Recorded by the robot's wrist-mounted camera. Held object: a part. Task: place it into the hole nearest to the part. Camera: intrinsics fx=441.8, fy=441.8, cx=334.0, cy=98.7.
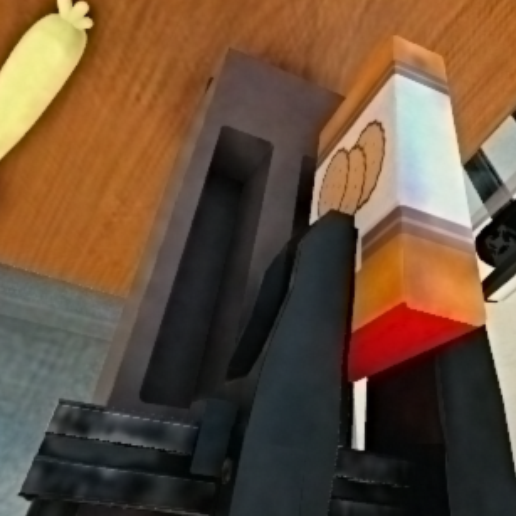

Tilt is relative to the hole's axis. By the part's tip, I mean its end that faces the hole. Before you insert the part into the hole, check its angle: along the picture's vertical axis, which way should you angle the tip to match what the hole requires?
Up
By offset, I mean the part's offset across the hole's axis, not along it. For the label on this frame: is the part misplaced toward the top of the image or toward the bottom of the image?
Top
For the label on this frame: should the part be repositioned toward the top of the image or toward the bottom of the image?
Bottom
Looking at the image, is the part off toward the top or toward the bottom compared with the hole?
It's off toward the top of the image.
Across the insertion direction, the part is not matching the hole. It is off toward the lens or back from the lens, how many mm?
Back from the lens, 7.0 mm.
